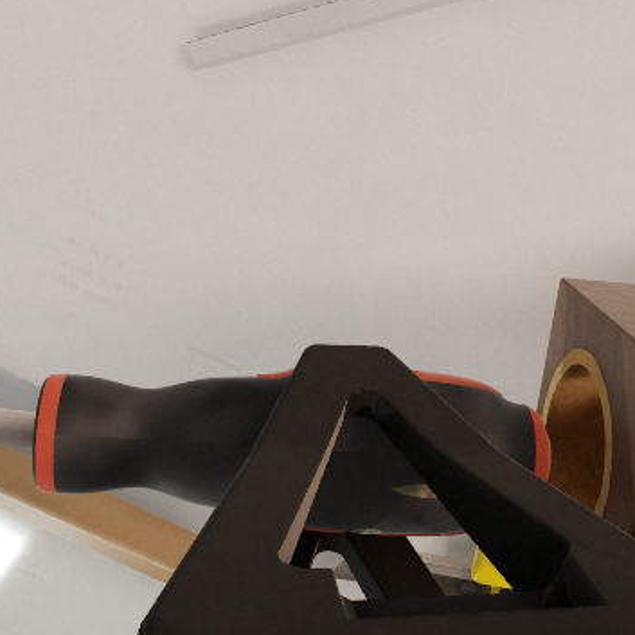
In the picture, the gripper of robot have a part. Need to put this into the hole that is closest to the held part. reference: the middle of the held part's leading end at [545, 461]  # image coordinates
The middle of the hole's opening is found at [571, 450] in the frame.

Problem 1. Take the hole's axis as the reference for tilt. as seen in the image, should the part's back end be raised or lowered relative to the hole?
it should be lowered.
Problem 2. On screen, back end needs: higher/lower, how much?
Lower, 2°
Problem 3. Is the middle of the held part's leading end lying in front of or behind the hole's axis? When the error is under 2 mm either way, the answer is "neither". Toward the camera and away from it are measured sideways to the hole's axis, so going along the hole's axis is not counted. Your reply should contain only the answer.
behind
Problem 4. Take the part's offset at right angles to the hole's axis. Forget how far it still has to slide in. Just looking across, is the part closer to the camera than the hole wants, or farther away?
farther away
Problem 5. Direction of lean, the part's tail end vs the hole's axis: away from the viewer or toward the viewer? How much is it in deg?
away, 1°
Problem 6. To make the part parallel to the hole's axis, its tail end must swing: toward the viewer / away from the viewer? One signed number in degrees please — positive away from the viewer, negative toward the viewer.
-1
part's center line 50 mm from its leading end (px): [267, 440]
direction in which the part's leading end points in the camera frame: [0.96, 0.10, 0.25]
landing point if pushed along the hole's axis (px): [566, 462]
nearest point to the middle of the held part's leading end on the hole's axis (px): [550, 449]
